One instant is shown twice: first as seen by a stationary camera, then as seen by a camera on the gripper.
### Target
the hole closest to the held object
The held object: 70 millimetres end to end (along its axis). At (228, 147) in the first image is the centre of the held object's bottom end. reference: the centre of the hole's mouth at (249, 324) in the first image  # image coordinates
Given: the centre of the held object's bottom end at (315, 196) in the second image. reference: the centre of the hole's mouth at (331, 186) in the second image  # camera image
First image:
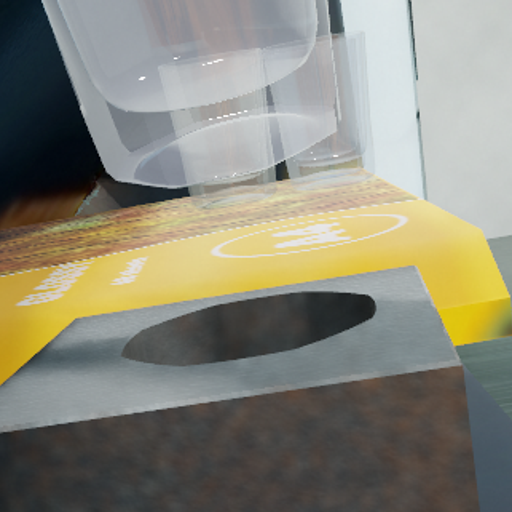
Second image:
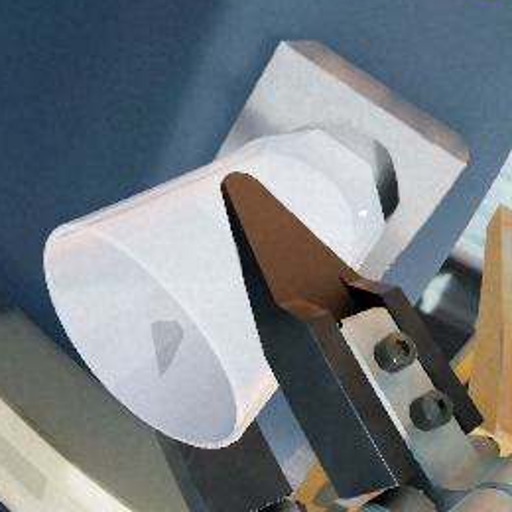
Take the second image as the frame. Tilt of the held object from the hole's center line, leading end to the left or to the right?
Right

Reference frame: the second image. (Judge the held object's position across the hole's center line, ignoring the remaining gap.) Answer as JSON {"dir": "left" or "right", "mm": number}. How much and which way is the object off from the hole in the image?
{"dir": "right", "mm": 4.9}

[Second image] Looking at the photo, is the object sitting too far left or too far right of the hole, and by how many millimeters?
Too far right, 4.9 mm

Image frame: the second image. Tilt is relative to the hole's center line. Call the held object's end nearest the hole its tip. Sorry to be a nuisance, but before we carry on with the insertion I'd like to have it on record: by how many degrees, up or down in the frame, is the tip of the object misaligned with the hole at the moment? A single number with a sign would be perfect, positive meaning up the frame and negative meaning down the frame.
+10°

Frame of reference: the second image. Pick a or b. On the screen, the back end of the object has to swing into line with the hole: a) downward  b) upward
b

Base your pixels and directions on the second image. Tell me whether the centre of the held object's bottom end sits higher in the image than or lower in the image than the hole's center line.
Higher

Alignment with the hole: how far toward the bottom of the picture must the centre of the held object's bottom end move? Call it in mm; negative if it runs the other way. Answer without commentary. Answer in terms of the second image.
+6.0
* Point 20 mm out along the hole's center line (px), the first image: (229, 211)
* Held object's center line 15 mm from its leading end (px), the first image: (206, 60)
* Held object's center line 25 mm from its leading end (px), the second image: (265, 240)
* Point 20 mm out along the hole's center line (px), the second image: (311, 204)
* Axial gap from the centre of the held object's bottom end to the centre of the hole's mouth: 30.1 mm
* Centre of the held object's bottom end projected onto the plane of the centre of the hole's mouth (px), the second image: (346, 170)
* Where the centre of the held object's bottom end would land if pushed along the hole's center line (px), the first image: (259, 313)

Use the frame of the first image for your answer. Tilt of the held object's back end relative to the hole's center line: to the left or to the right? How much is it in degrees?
4° left

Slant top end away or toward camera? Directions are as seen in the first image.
away
